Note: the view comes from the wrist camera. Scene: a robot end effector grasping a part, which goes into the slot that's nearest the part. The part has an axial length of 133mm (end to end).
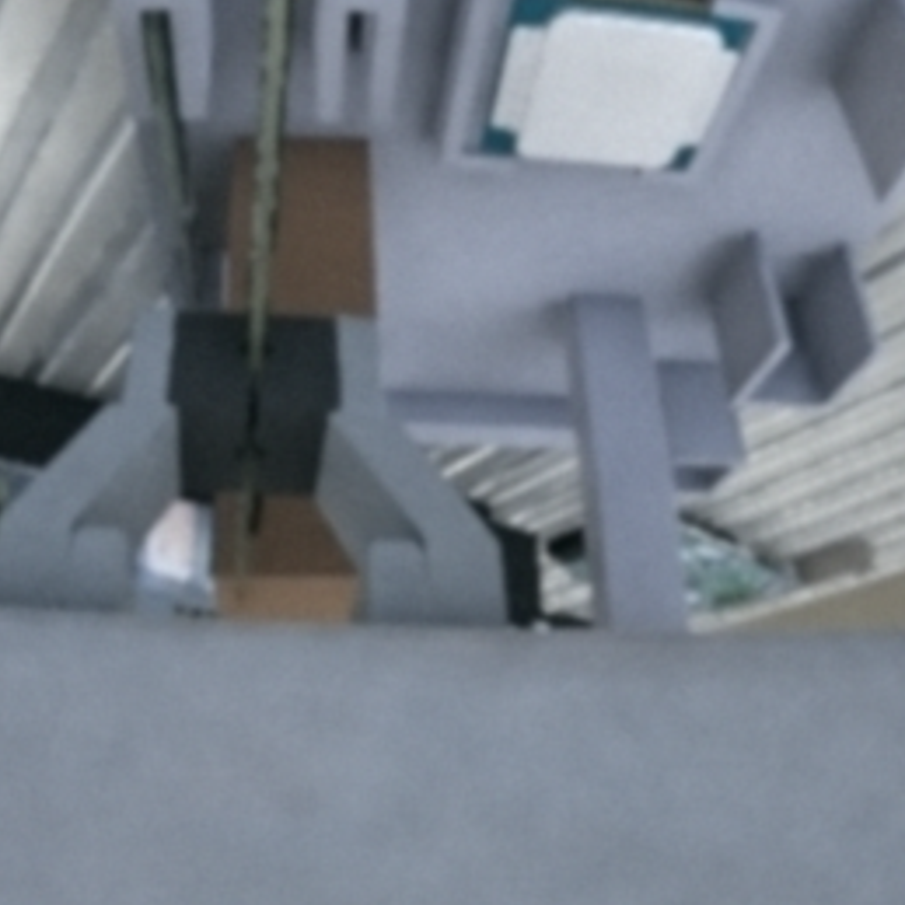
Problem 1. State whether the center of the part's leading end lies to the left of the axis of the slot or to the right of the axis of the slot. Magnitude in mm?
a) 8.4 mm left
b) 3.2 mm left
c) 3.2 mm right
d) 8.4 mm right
b

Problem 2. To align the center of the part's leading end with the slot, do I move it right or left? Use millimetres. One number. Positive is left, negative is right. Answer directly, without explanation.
-3.2

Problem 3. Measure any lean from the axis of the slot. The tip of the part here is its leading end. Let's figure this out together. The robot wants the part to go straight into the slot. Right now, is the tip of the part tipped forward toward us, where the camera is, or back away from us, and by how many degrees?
Forward toward us, 8.9 degrees.

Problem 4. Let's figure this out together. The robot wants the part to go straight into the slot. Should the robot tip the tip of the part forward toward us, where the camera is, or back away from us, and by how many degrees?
Back away from us, 8.9 degrees.

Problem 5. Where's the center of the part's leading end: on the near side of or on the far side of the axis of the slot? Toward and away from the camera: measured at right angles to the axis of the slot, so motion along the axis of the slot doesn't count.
Near side

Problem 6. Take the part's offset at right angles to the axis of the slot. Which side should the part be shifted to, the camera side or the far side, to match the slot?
The far side, 16.9 mm.

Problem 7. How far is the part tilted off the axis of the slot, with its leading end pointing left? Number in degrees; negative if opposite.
4.0

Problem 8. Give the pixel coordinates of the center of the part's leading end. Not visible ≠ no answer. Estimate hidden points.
(242, 521)

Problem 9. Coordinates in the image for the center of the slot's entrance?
(255, 457)

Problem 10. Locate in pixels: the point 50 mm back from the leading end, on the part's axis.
(254, 337)

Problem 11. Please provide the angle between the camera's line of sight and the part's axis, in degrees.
29.9°

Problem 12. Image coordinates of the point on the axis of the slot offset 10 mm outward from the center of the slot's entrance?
(254, 434)

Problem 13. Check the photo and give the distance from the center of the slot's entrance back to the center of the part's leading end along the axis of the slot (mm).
9.8 mm

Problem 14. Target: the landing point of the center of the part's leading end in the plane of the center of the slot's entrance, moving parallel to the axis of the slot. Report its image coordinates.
(244, 539)

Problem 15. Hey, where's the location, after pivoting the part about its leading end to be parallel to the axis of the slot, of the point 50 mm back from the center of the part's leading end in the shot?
(231, 386)

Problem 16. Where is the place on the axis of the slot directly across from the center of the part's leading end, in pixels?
(254, 435)
